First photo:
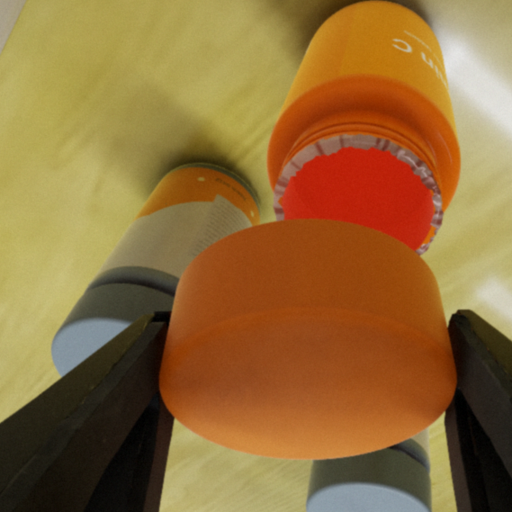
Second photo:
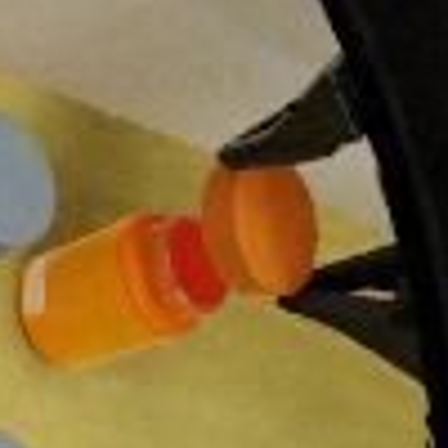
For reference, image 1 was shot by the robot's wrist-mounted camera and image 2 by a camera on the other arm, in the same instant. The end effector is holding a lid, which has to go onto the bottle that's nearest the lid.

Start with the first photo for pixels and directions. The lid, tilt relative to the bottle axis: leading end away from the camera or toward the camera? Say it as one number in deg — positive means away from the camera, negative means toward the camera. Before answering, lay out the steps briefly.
If it were straight, the lid would be seen about 46° from end-on
It's seen about 53° from end-on
Its tail end leans 53 - 46 = 7° away from the camera, so its leading end points toward the camera
So: -7

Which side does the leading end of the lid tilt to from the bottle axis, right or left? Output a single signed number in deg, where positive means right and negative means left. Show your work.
Leading end at [308, 311]
10 mm back along its center line: [308, 357]
If it were straight, that would be at [300, 351]
The difference has a component of 8.6 px right
At about 5.6 px/mm, that's 8.6 / 5.6 = 1.5 mm
Its tail end leans asin(1.5 / 10) = 9° that way, so its leading end points left
So: -9

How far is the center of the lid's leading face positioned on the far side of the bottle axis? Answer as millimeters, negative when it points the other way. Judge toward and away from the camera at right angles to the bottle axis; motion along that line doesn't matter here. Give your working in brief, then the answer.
The first photo: leading end at [308, 311], bottle at [356, 213]
The second photo: leading end at [244, 226], bottle at [198, 262]
Let g be the gap along the axis, d the offset away from the first photo's camera, and s the offset to the right in the first photo
s ≈ -6.9 mm
In the first photo it looks 19.9 mm out along the axis: 0.57 g + 0.82 d + 0.04 s = 19.9
In the second photo it looks 22.4 mm out along the axis: 0.77 g - 0.63 d + 0.12 s = 22.4
Solving: g = 32.1 mm, d = 2.3 mm
So: 2.3

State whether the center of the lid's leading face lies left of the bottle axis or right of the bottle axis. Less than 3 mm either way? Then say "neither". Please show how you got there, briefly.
Leading end at [308, 311], bottle at [356, 213]
Gap along the axis ≈ 32.0 mm
Pushed straight on, it lands at [326, 216]
Its miss has a component of 28.9 px left
Scale that way ≈ 4.19 px/mm
Offset = 28.9 / 4.19 = 6.9 mm
So: Left
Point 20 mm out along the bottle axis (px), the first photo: [350, 268]
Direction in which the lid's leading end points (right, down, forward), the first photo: [-0.02, -0.69, 0.72]
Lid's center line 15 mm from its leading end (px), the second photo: [272, 223]
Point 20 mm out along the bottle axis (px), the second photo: [233, 249]
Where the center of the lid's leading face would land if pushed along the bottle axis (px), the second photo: [187, 248]
